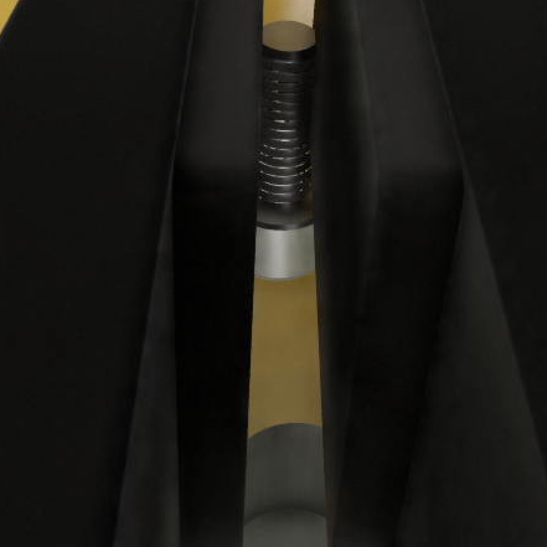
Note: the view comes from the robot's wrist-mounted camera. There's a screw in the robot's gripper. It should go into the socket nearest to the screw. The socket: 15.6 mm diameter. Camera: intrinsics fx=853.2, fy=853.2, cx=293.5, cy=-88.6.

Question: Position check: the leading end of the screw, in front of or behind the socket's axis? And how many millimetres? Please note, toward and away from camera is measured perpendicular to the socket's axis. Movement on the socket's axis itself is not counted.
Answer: In front, 0.9 mm
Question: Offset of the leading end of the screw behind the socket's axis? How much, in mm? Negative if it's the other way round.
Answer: -0.9
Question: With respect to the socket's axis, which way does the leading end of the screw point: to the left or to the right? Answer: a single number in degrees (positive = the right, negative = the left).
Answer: 0.0
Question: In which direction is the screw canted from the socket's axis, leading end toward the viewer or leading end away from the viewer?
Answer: Away
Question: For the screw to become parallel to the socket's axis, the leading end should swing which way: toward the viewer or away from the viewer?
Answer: Toward
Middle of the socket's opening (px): [299, 491]
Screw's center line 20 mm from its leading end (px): [287, 44]
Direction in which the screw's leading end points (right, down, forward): [-0.05, 0.92, 0.38]
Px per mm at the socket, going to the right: 10.1
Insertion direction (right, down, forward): [-0.05, 0.95, 0.30]
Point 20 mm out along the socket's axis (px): [311, 328]
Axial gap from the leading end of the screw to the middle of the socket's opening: 29.9 mm
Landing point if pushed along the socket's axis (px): [262, 496]
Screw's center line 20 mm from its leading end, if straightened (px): [288, 34]
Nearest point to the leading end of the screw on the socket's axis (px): [318, 238]
